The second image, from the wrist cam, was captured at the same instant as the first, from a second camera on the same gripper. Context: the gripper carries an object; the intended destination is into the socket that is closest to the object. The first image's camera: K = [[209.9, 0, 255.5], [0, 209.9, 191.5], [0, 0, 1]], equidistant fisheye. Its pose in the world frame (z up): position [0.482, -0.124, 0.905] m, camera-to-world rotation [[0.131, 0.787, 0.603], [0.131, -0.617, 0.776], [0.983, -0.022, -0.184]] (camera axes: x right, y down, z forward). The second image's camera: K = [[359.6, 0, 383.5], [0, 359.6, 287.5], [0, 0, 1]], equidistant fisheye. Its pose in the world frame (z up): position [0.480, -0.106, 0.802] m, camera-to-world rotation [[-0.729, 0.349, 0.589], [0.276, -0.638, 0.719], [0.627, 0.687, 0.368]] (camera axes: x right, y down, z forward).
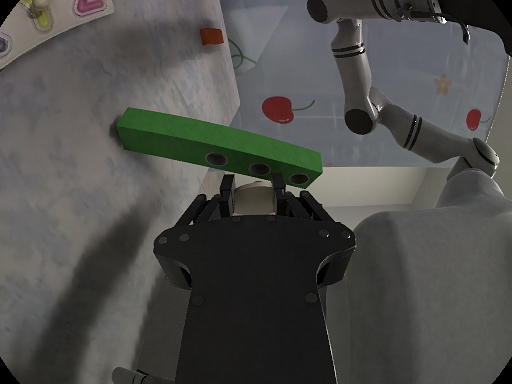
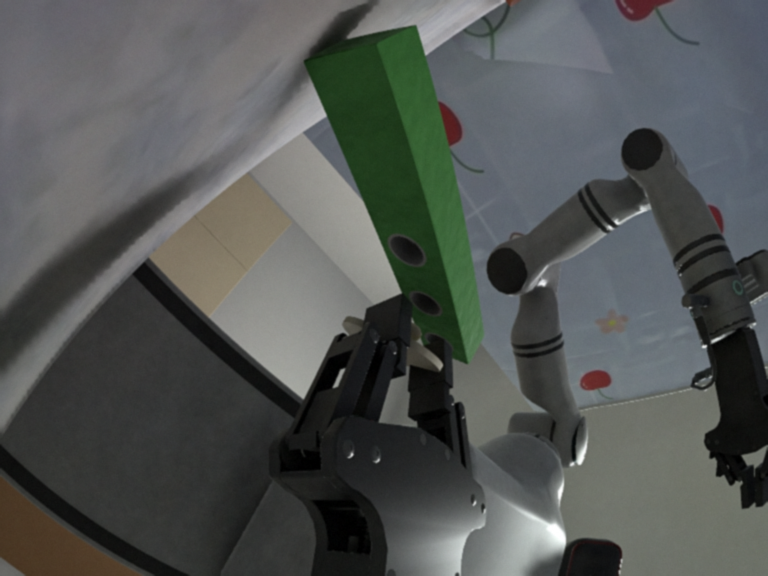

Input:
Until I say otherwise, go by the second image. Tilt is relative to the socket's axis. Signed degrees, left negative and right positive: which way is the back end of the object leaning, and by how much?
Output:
+4°
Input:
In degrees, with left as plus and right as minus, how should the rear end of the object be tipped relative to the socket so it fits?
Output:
+4°
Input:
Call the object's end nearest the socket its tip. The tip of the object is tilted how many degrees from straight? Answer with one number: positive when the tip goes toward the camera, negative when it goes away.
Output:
+4°
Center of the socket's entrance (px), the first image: (259, 169)
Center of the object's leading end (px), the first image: (258, 182)
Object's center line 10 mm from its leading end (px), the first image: (259, 194)
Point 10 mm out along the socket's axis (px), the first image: (258, 180)
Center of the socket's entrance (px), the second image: (425, 303)
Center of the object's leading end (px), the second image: (411, 323)
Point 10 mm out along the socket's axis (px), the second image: (414, 320)
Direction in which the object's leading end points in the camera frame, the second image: [0.49, -0.79, 0.37]
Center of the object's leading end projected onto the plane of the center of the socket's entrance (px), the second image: (425, 303)
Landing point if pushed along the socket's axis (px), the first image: (259, 169)
